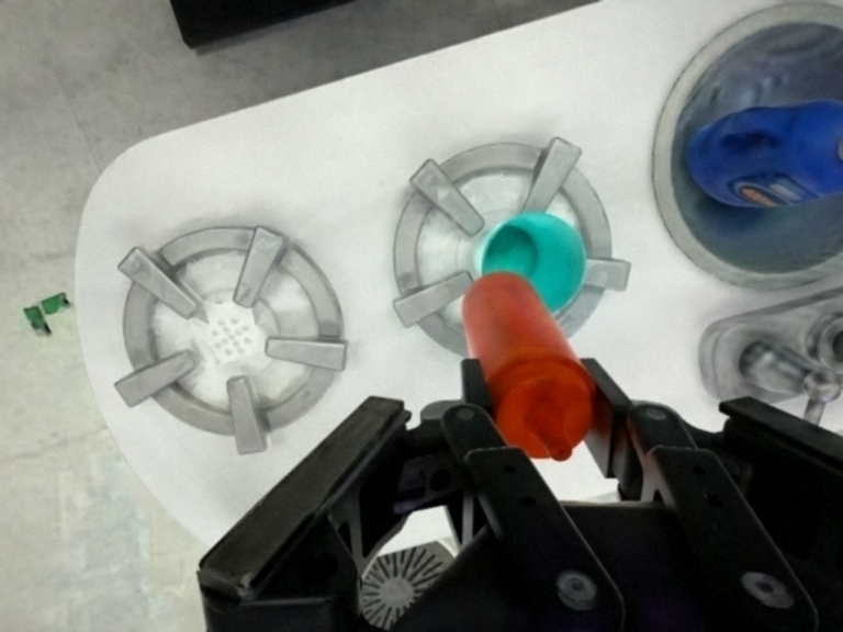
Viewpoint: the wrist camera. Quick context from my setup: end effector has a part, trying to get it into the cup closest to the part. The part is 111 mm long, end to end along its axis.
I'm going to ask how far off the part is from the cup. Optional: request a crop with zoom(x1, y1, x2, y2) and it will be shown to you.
zoom(340, 70, 690, 420)
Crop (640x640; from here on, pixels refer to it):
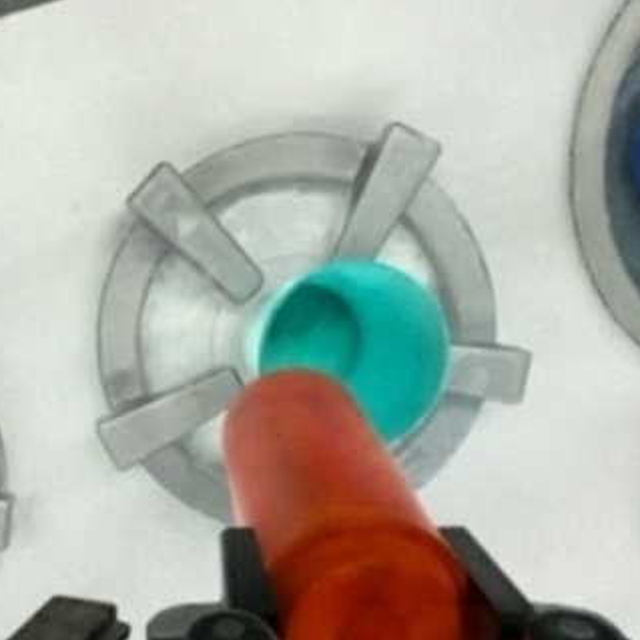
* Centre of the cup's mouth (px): [354, 358]
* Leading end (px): [292, 434]
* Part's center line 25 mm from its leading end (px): [307, 469]
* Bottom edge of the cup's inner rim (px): [350, 449]
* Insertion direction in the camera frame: [-0.03, -0.19, 0.98]
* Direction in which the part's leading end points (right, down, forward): [0.02, -0.33, 0.94]
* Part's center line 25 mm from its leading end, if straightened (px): [312, 454]
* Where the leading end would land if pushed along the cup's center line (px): [289, 432]

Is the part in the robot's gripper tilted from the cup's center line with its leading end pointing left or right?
Right

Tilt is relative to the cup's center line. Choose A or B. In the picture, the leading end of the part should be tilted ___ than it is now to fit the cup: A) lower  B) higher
A

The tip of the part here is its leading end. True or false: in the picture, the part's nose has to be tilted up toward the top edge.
False

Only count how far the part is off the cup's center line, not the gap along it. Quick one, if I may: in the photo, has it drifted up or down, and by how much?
Down, 18.6 mm

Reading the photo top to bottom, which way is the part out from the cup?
Toward the bottom
